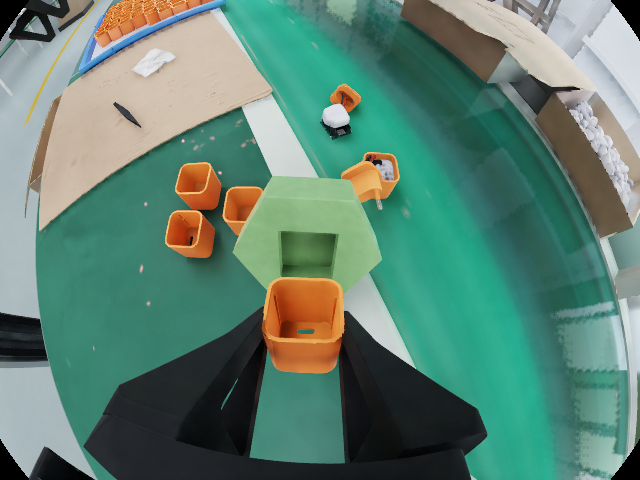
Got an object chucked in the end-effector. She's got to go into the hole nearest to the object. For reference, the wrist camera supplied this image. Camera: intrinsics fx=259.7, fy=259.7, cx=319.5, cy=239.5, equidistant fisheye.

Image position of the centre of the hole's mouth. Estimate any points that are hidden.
(307, 257)
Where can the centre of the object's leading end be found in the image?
(306, 300)
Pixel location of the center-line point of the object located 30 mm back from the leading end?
(302, 356)
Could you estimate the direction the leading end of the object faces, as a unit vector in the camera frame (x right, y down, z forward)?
[0.01, -0.64, 0.77]
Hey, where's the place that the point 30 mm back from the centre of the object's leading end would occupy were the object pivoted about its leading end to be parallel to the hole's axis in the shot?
(304, 355)
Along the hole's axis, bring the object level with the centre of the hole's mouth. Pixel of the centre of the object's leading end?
(308, 255)
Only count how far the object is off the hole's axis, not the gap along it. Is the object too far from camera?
No
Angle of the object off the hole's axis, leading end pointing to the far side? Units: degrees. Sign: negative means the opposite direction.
-2
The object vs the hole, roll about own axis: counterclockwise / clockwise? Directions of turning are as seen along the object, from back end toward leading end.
Counterclockwise
